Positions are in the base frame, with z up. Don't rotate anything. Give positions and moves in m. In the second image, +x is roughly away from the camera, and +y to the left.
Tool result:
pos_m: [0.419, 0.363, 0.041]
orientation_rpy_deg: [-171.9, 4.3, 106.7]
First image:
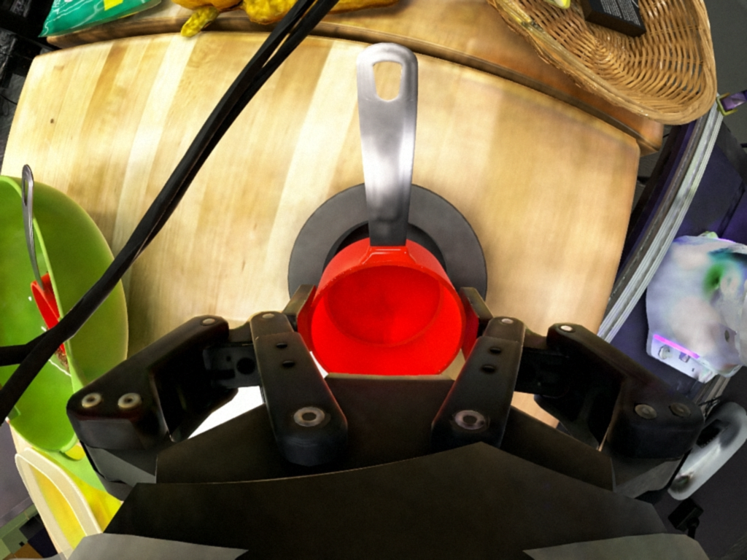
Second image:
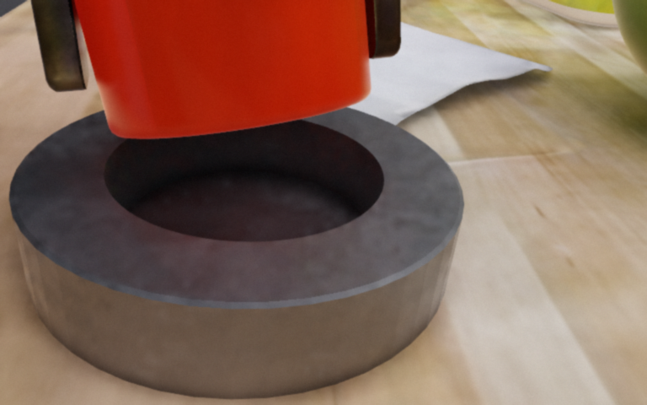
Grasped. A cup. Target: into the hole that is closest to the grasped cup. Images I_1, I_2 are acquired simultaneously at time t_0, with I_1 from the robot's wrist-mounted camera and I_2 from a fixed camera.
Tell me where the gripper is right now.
[0.419, 0.363, 0.041]
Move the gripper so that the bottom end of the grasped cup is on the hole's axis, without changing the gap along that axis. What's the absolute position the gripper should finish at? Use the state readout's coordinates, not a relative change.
[0.415, 0.362, 0.041]
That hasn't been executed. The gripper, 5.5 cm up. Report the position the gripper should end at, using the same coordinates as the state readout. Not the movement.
[0.419, 0.363, 0.096]
